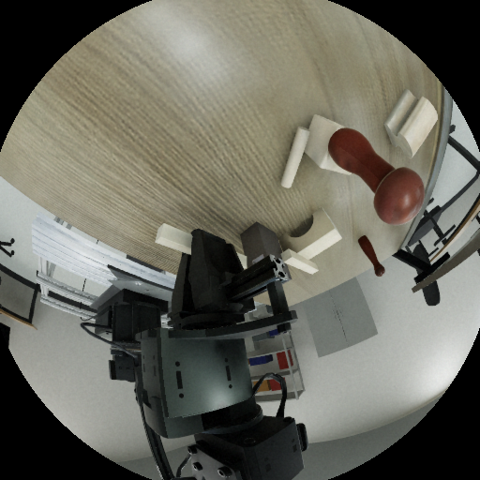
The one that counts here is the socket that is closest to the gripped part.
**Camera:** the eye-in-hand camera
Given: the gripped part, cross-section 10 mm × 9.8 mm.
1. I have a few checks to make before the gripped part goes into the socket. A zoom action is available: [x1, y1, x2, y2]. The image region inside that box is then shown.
[200, 220, 300, 320]
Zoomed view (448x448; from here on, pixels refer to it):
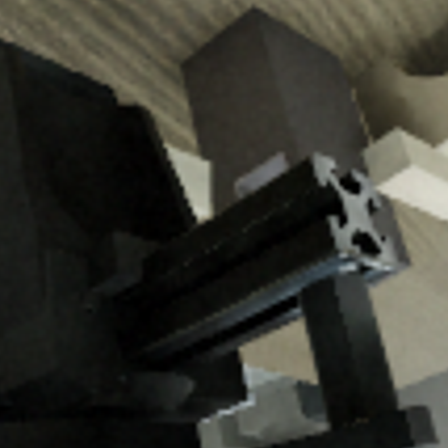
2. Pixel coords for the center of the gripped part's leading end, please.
(191, 193)
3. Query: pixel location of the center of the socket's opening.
(265, 195)
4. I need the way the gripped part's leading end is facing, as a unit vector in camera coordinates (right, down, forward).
[0.71, 0.33, 0.62]
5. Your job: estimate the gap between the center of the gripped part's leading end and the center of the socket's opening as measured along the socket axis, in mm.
16
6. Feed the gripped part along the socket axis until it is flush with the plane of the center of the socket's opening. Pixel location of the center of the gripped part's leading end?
(248, 211)
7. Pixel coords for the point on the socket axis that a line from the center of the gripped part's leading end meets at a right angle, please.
(209, 175)
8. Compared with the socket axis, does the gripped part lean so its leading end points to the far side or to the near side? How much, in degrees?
Unclear from this view: somewhere between 14° to the near side and 14° to the far side. A closer look or another angle would help.
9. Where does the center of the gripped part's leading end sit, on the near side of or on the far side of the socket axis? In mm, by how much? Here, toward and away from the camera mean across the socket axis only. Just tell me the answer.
3 mm to the far side
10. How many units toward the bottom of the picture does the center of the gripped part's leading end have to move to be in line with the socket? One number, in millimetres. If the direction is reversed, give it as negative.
-4
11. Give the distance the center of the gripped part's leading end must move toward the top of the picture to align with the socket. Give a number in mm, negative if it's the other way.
4
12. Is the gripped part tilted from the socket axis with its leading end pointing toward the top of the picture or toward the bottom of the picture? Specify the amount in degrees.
Unclear from this view: probably between 18° up and 10° down. A closer look or another angle would help.
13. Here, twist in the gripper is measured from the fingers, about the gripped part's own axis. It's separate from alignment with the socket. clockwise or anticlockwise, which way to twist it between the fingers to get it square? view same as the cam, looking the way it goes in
anticlockwise
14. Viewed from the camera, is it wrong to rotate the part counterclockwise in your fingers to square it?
No
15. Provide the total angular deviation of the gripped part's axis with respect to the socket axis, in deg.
1
